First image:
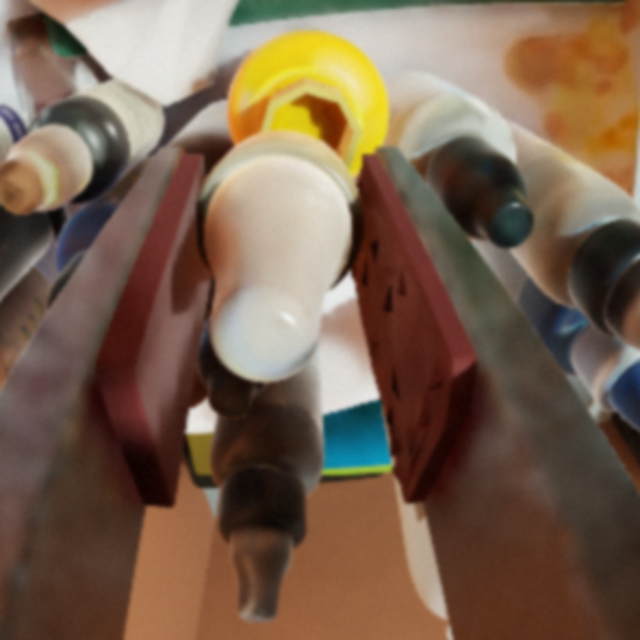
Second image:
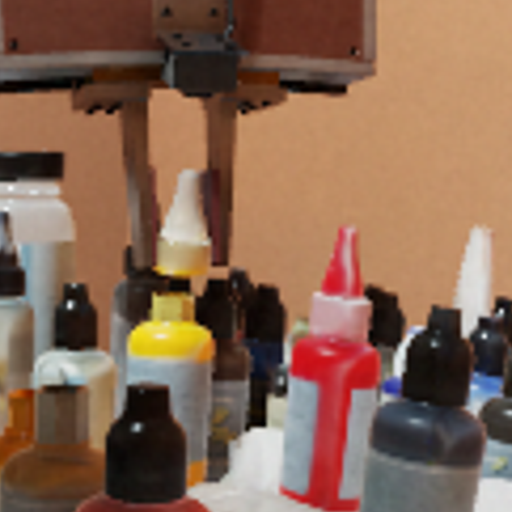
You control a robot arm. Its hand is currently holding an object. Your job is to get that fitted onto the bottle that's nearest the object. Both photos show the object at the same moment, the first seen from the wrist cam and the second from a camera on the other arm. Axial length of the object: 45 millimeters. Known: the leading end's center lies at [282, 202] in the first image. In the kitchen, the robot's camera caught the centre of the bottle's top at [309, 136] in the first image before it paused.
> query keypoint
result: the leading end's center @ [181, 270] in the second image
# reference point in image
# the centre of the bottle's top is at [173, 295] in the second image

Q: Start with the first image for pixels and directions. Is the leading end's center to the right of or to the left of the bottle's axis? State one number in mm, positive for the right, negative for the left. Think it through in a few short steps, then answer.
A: Leading end at [282, 202], bottle at [309, 136]
Gap along the axis ≈ 10.3 mm
Pushed straight on, it lands at [284, 181]
Its miss has a component of 24.4 px to the left
Scale that way ≈ 5.78 px/mm
Offset = 24.4 / 5.78 = 4.2 mm
=> -4.2
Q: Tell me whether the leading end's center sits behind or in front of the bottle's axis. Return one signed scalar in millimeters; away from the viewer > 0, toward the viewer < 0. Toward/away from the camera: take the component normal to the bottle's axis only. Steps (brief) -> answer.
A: The first image: leading end at [282, 202], bottle at [309, 136]
The second image: leading end at [181, 270], bottle at [173, 295]
Let g be the gap along the axis, d the offset away from the first image's camera, and s the offset to the right in the first image
s ≈ -4.2 mm
In the first image it looks 10.0 mm out along the axis: 0.23 g + 0.97 d + 0.1 s = 10.0
In the second image it looks 11.3 mm out along the axis: 0.99 g + 0.11 d - 0.02 s = 11.3
Solving: g = 10.4 mm, d = 8.3 mm
=> 8.3
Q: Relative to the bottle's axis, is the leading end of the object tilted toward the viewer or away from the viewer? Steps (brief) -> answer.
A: If it were straight, the object would be seen about 21° from end-on
It's seen about 12° from end-on
Its back end leans 21 - 12 = 9° toward the viewer, so its leading end points away from the viewer
=> away
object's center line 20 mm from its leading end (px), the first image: [277, 237]
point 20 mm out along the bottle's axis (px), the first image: [312, 171]
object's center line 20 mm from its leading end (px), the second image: [185, 226]
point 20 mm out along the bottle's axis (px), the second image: [176, 250]
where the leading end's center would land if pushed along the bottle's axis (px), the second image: [179, 293]
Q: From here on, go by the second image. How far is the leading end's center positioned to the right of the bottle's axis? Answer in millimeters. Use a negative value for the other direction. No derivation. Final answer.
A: 2.4
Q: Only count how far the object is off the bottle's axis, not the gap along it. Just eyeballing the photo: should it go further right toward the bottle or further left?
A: It should go further left.
